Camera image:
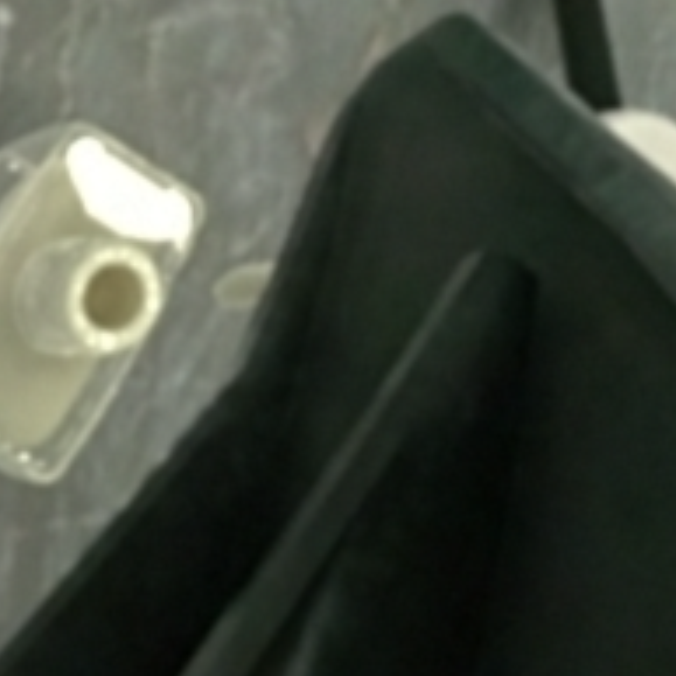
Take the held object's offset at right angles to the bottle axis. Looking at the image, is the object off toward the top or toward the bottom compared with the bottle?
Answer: It's off toward the top of the image.
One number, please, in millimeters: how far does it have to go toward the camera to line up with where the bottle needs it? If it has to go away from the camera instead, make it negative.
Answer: -1.8 mm
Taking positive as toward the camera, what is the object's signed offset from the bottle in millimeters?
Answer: +1.8 mm
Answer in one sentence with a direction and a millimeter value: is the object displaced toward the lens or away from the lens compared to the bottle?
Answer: It is displaced 1.8 mm toward the lens.
